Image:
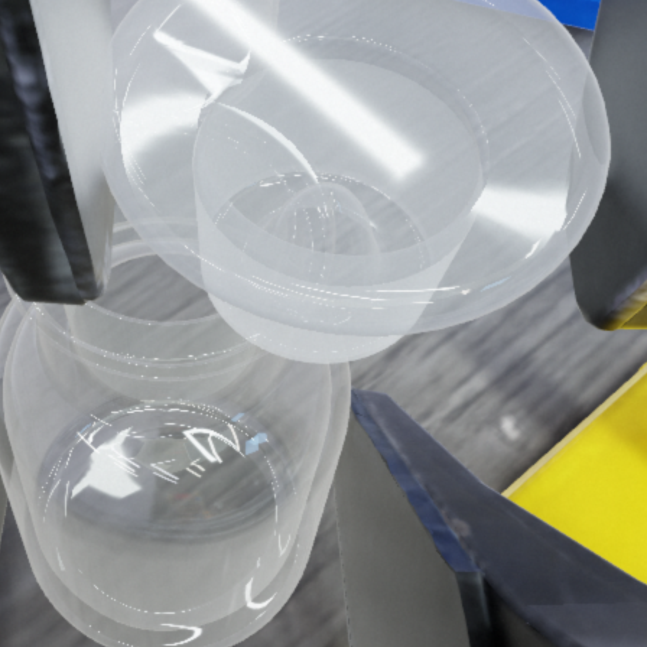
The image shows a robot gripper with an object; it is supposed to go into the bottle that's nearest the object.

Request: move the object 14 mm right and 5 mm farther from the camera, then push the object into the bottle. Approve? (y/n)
No. That move goes the wrong way. Shift the object 14 mm left and 5 mm farther from the camera. Then guide it straight in.
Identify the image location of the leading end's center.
[316, 262]
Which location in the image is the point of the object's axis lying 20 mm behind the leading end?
[348, 114]
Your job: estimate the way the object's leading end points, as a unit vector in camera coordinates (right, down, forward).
[-0.02, 0.51, 0.86]
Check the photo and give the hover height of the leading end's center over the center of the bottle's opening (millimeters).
2 mm
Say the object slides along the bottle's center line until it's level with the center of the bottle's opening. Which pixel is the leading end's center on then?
[313, 272]
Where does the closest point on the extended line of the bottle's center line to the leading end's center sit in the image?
[165, 204]
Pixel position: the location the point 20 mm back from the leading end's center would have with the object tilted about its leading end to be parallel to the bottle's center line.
[345, 110]
